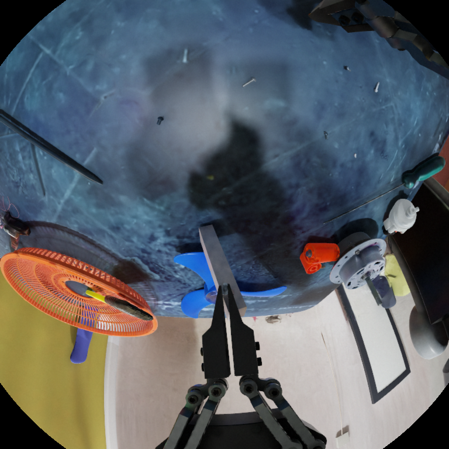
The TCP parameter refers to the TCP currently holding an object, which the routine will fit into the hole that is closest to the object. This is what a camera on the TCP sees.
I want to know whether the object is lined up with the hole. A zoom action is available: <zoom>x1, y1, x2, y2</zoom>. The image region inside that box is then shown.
<zoom>170, 270, 270, 370</zoom>
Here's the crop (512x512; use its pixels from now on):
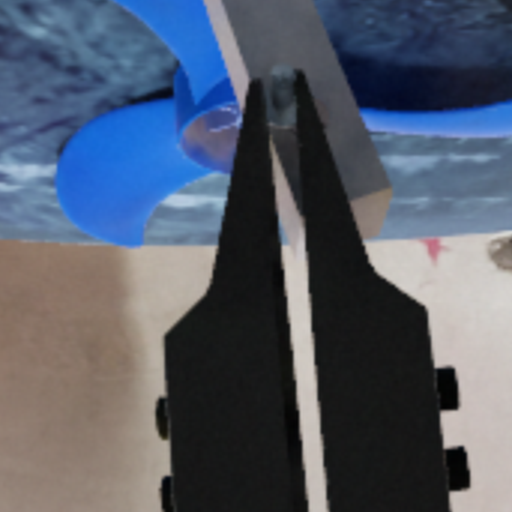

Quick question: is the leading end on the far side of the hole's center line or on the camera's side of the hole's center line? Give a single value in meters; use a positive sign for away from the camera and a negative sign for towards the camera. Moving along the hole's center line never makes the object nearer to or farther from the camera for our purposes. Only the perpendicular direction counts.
-0.010

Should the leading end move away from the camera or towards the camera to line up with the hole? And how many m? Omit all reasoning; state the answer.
0.010 m away

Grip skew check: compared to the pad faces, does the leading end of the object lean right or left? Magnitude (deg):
7 deg left

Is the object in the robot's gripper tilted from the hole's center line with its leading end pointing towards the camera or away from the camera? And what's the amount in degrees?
2 deg towards

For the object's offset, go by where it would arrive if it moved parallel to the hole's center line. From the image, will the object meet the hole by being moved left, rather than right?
No

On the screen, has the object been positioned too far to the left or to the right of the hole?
It has been positioned too far to the left.

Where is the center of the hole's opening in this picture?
[307, 116]

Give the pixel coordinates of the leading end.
[281, 112]

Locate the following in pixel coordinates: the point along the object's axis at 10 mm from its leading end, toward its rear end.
[283, 76]

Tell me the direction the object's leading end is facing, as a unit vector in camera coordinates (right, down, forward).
[-0.01, 0.74, 0.67]

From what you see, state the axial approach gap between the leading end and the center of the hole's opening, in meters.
0.022

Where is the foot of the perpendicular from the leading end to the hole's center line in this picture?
[313, 50]

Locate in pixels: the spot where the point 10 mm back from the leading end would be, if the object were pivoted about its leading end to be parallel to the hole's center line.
[282, 78]

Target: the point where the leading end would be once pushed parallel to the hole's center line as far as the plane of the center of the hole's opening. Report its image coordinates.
[280, 172]
